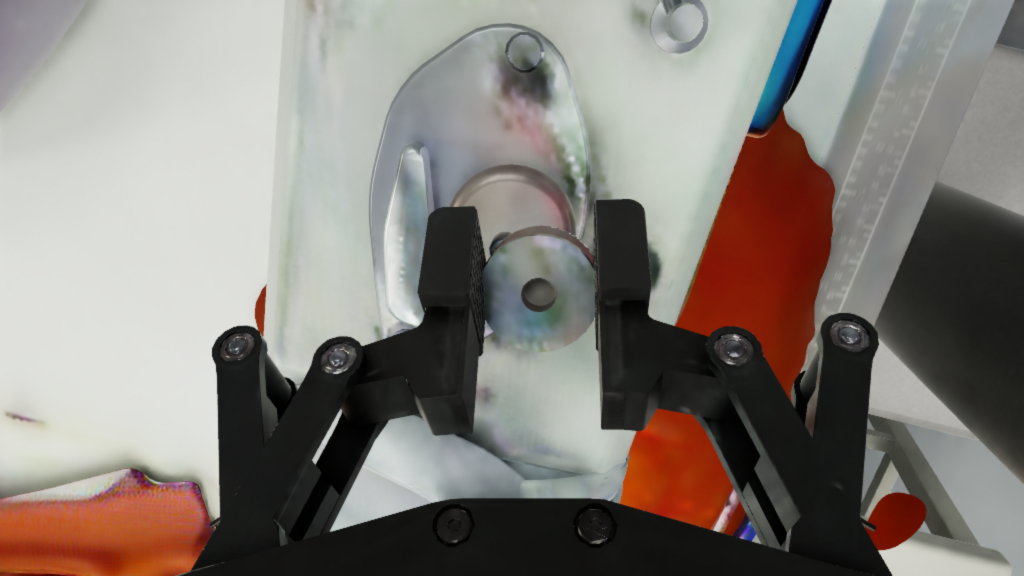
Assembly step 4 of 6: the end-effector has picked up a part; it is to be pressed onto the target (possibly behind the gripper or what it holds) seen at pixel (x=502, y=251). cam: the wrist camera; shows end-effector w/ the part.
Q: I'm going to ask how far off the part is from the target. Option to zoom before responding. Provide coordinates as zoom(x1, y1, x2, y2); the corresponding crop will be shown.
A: zoom(400, 180, 610, 390)
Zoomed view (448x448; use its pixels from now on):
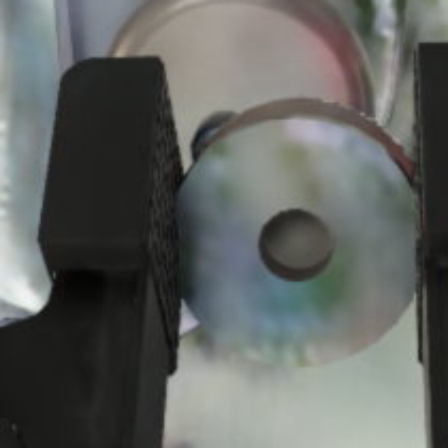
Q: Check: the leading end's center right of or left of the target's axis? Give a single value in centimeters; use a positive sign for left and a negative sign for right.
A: -0.85
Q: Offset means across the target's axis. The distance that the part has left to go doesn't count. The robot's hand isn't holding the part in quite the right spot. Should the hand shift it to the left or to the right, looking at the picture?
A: It should shift it to the left.
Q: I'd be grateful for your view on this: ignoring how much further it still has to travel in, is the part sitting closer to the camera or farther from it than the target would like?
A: farther
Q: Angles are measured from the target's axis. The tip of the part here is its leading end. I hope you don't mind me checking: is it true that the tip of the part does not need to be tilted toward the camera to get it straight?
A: No
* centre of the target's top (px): [219, 152]
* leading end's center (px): [301, 218]
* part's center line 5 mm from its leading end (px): [298, 235]
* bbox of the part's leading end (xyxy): [181, 97, 425, 334]
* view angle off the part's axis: 16 degrees
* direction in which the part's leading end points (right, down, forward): [0.09, -0.28, 0.96]
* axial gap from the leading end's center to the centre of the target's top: 0.82 cm
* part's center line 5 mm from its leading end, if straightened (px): [299, 238]
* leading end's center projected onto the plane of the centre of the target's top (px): [305, 189]
